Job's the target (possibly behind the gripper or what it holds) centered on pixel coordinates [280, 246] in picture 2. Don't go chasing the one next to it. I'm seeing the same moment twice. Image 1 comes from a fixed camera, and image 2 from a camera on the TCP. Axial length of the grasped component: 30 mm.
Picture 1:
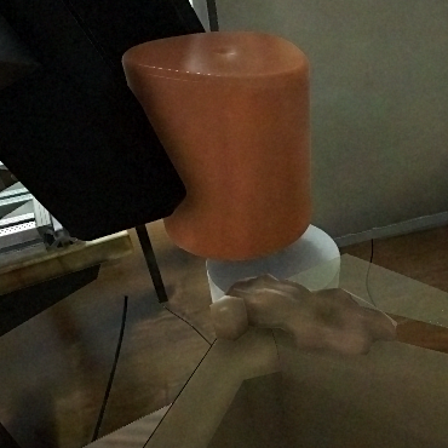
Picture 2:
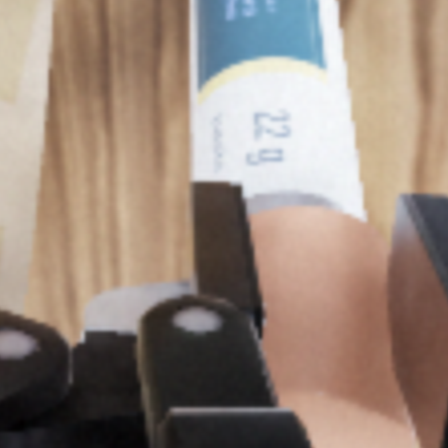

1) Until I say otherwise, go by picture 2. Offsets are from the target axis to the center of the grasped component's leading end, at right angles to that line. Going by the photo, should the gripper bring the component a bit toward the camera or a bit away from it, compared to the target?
A bit away from the camera, 7 mm.

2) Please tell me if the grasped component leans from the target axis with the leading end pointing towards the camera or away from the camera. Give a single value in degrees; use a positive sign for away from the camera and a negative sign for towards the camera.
0

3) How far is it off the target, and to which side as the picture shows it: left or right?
2 mm to the right
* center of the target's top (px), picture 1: [274, 255]
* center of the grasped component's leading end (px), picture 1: [240, 214]
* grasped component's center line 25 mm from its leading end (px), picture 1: [227, 83]
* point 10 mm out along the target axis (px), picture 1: [272, 214]
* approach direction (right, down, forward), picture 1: [-0.05, 0.79, 0.61]
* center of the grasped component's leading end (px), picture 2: [296, 264]
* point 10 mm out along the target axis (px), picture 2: [284, 299]
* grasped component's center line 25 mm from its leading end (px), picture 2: [306, 415]
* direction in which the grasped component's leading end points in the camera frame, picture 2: [0.02, -0.74, 0.68]
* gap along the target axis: 8 mm
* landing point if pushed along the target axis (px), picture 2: [292, 219]
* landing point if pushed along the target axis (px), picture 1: [243, 247]
